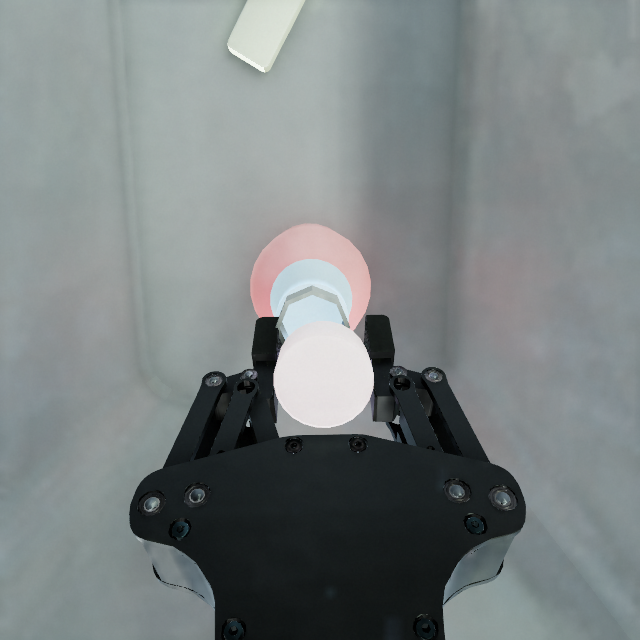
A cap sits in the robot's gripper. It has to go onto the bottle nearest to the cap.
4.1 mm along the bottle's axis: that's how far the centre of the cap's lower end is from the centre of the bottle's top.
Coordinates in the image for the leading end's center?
(323, 365)
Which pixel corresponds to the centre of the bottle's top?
(312, 327)
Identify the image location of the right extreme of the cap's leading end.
(369, 365)
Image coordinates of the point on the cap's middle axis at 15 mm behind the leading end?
(323, 380)
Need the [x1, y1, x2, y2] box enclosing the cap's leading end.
[277, 321, 369, 408]
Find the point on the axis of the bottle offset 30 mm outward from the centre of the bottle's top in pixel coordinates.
(313, 351)
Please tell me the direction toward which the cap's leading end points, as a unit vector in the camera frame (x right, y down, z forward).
[0.00, -0.20, 0.98]
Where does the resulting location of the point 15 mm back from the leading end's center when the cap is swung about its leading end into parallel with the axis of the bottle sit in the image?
(324, 380)
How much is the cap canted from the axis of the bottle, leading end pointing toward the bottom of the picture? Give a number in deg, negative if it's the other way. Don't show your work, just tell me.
0
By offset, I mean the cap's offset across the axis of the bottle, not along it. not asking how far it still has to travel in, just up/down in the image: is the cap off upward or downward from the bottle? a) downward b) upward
a
